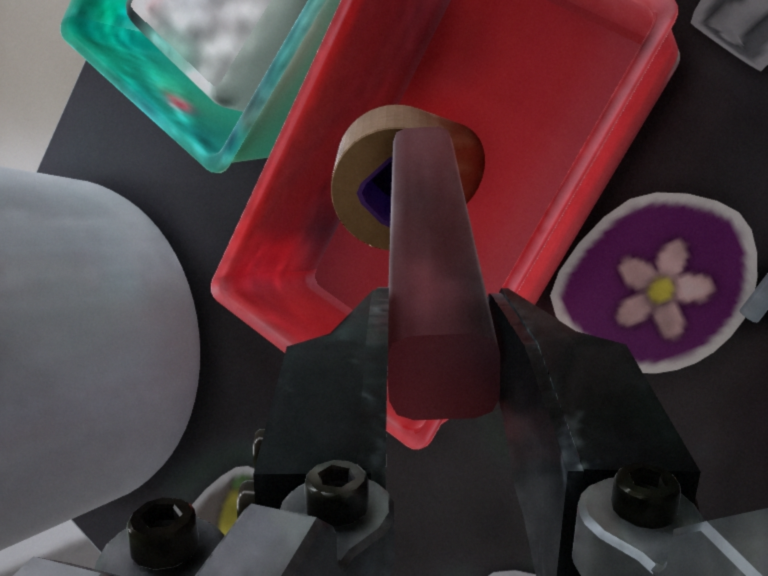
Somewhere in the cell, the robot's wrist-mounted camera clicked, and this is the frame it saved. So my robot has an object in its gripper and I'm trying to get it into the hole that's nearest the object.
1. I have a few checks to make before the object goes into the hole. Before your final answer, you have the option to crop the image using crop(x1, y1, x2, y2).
crop(270, 0, 530, 260)
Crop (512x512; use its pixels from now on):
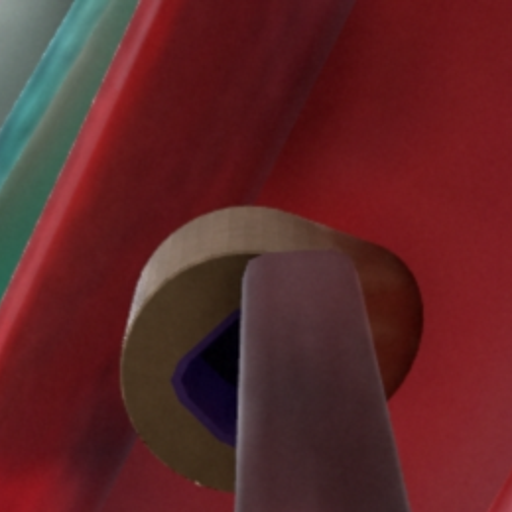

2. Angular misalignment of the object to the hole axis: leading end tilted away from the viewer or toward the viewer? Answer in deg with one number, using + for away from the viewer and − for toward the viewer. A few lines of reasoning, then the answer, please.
Leading end at [300, 300]
50 mm back along its center line: [311, 418]
If it were straight, that would be at [311, 428]
The difference has a component of 10.8 px toward the viewer
At about 8.11 px/mm, that's 10.8 / 8.11 = 1.3 mm
Its tail end leans asin(1.3 / 50) = 1° that way, so its leading end points away from the viewer
Answer: 1

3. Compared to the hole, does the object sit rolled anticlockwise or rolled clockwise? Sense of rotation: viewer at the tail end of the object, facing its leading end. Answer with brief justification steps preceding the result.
Across its leading end, its midline runs from [243, 303] to [357, 297]
Matched to the hole, that would run from [259, 337] to [343, 261]
So it's rolled about 40° clockwise
Answer: clockwise

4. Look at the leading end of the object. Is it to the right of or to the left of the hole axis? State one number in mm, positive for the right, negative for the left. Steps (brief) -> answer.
Leading end at [300, 300], hole at [248, 377]
Gap along the axis ≈ 0.7 mm
Pushed straight in, it lands at [300, 298]
Its miss has a component of 54.8 px to the right
Scale that way ≈ 6.86 px/mm
Offset = 54.8 / 6.86 = 8.0 mm
Answer: 8.0

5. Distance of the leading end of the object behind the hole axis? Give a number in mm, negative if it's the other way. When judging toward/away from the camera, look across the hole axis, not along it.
-11.7

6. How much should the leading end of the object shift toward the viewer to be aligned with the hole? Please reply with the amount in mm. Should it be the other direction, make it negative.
-11.7

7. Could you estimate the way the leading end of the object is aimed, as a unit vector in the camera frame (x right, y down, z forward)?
[0.02, -0.42, 0.91]

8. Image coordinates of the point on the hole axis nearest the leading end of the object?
[248, 379]
